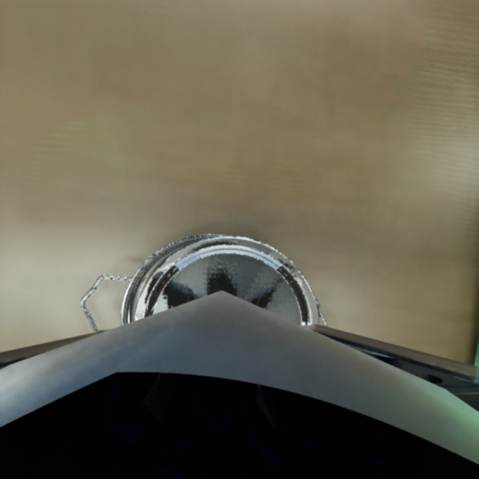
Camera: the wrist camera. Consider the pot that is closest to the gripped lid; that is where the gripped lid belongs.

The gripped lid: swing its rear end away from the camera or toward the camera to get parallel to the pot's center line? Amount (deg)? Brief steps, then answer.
Leading end at [228, 327]
10 mm back along its center line: [228, 333]
If it were straight, that would be at [229, 335]
The difference has a component of 1.3 px toward the camera
At about 1.88 px/mm, that's 1.3 / 1.88 = 0.7 mm
Its rear end leans asin(0.7 / 10) = 4° that way, so its leading end points away from the camera
Answer: 4° away
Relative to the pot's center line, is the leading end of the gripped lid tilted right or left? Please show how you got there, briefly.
Leading end at [228, 327]
10 mm back along its center line: [228, 333]
If it were straight, that would be at [229, 335]
The difference has a component of 0.6 px left
At about 1.97 px/mm, that's 0.6 / 1.97 = 0.3 mm
Its rear end leans asin(0.3 / 10) = 2° that way, so its leading end points right
Answer: right
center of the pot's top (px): [209, 320]
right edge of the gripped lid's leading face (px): [318, 318]
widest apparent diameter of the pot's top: 175 px
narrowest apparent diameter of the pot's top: 166 px
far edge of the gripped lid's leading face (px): [235, 416]
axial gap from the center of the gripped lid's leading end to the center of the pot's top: 12.6 mm
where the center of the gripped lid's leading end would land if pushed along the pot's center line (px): [226, 318]
